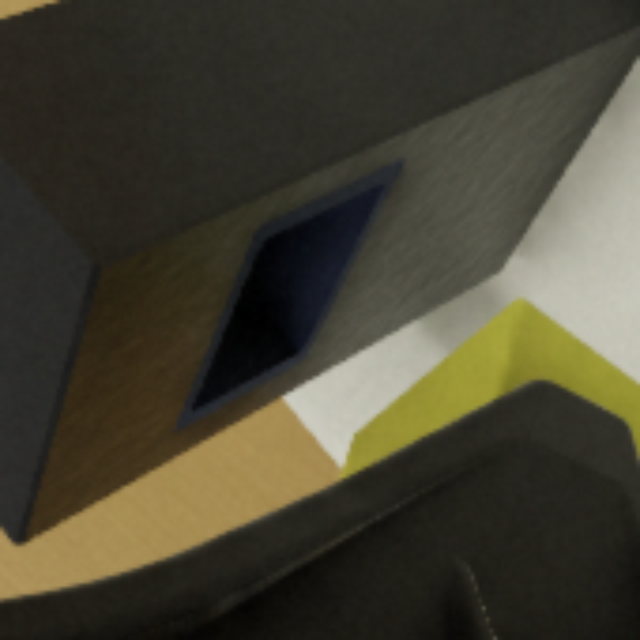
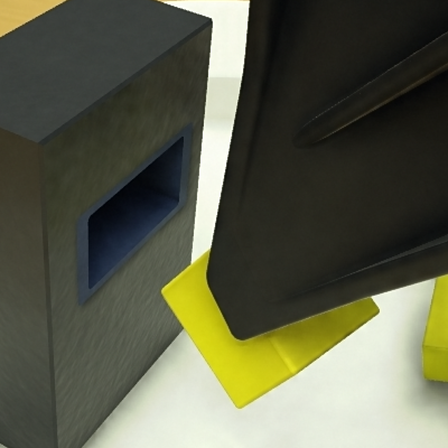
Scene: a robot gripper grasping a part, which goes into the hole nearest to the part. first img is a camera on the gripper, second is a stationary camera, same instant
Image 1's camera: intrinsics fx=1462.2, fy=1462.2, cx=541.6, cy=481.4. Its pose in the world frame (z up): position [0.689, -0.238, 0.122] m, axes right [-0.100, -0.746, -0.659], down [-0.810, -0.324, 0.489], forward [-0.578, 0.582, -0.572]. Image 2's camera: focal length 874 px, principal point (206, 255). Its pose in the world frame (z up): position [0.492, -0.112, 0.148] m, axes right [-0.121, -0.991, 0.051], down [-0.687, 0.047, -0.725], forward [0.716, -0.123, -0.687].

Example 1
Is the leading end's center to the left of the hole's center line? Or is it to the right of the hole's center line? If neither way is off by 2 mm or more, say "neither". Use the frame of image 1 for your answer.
right
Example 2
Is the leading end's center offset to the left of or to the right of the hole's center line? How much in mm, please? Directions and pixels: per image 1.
right, 2.5 mm
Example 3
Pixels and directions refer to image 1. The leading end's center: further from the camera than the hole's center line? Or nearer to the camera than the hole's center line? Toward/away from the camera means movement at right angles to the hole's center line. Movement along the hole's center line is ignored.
nearer
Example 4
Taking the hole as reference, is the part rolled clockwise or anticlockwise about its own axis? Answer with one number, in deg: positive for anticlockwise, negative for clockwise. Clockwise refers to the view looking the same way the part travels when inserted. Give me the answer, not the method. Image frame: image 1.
-10
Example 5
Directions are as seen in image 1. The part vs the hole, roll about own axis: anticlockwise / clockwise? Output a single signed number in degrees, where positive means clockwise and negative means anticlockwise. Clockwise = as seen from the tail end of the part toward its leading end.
10
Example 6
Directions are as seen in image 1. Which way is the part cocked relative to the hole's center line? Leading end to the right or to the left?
left
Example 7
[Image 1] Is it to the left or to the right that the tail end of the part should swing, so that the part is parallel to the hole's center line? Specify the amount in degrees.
left, 14°
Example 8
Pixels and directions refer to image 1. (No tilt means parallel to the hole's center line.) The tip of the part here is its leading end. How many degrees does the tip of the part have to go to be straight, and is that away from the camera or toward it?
31°, away from the camera
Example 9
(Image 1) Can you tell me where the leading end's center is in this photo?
(416, 418)
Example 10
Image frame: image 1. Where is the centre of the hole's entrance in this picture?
(284, 302)
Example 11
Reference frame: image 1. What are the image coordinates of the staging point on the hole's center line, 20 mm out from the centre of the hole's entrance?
(404, 440)
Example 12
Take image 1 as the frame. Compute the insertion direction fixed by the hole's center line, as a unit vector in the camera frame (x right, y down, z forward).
[-0.66, -0.74, 0.12]
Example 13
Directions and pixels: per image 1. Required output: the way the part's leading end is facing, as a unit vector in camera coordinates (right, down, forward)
[-0.76, -0.51, -0.41]
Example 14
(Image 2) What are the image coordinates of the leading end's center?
(235, 245)
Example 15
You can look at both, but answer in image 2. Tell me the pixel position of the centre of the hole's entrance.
(137, 210)
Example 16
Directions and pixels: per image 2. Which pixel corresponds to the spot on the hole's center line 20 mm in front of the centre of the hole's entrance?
(231, 250)
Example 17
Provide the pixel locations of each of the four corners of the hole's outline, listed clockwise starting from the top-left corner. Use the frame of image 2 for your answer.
(87, 217), (184, 134), (178, 204), (88, 291)
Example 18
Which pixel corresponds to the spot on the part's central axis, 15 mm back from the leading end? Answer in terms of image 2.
(281, 313)
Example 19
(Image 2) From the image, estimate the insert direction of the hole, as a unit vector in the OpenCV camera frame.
[-0.87, -0.37, 0.33]
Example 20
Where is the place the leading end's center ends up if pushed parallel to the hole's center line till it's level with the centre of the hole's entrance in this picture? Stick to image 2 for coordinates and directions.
(145, 207)
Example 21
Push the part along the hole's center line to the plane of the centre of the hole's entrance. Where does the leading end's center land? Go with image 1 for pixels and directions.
(298, 283)
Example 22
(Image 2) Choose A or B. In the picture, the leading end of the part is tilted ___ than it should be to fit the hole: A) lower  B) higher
B
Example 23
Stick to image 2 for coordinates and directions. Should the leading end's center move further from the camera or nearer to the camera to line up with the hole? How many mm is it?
nearer, 2.8 mm
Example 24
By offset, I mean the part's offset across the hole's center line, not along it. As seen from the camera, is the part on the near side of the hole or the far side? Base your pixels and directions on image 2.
far
